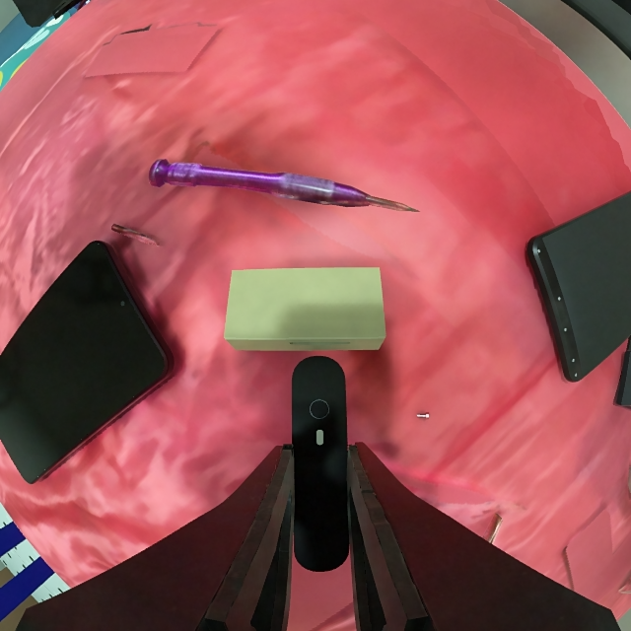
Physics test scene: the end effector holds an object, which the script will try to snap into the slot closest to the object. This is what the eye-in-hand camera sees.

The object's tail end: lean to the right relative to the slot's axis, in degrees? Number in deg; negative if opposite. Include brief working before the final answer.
Leading end at [318, 356]
50 mm back along its center line: [321, 508]
If it were straight, that would be at [318, 508]
The difference has a component of 2.8 px to the right
At about 3.23 px/mm, that's 2.8 / 3.23 = 0.9 mm
Its tail end leans asin(0.9 / 50) = 1° that way, so its leading end points to the left
Answer: 1
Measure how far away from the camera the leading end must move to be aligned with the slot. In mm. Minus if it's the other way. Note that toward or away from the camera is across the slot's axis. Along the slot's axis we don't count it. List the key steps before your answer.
Leading end at [318, 356], slot at [320, 343]
Gap along the axis ≈ 2.3 mm
Pushed straight in, it lands at [318, 349]
Its miss has a component of 6.1 px further from the camera
Scale that way ≈ 0.89 px/mm
Offset = 6.1 / 0.89 = 6.9 mm
Answer: -6.9
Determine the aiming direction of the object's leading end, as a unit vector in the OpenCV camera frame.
[-0.02, -0.93, 0.37]
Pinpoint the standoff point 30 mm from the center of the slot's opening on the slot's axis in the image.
[320, 440]
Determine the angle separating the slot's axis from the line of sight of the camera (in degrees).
73
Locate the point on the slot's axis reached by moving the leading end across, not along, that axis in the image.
[320, 350]
